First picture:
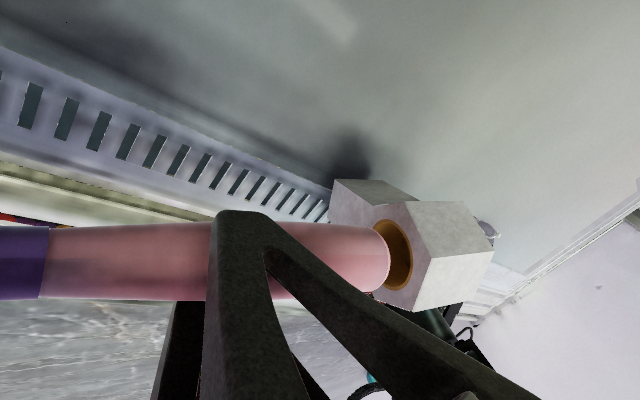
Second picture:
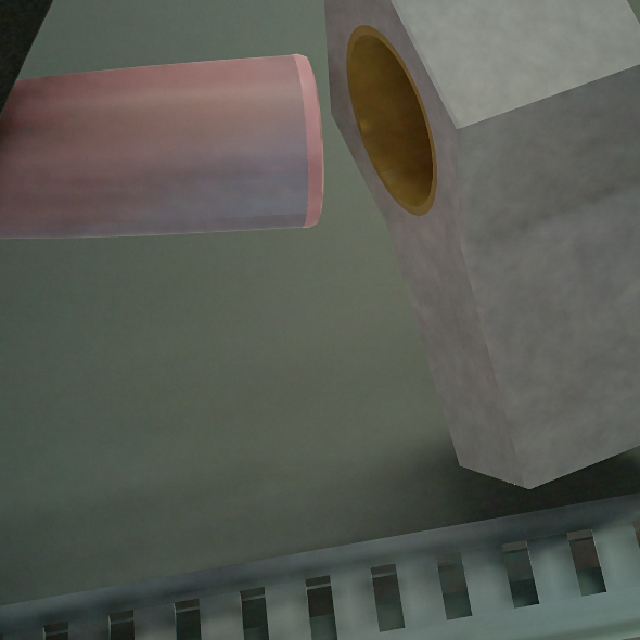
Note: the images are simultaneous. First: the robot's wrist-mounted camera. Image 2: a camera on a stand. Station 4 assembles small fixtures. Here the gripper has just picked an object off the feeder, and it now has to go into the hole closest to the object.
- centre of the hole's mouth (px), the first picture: (388, 254)
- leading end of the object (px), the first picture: (364, 257)
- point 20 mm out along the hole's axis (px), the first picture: (350, 257)
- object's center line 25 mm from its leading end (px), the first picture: (326, 260)
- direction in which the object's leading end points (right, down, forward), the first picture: [0.69, 0.08, 0.72]
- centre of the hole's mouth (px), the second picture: (391, 121)
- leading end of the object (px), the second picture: (317, 143)
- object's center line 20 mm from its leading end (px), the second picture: (193, 145)
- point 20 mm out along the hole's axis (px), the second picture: (281, 160)
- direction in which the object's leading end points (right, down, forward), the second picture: [0.98, -0.03, 0.17]
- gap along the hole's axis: 13.2 mm
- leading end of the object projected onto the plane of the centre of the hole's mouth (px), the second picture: (389, 117)
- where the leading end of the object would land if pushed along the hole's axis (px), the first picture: (389, 254)
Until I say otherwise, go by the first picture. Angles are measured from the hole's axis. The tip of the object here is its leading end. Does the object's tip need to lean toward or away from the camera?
It needs to lean toward the camera.
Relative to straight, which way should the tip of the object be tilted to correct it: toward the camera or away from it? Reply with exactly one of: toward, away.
toward
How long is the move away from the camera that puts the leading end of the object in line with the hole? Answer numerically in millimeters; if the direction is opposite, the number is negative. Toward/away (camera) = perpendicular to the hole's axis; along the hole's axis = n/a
+0.6
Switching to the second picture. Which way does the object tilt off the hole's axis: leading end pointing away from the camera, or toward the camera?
toward
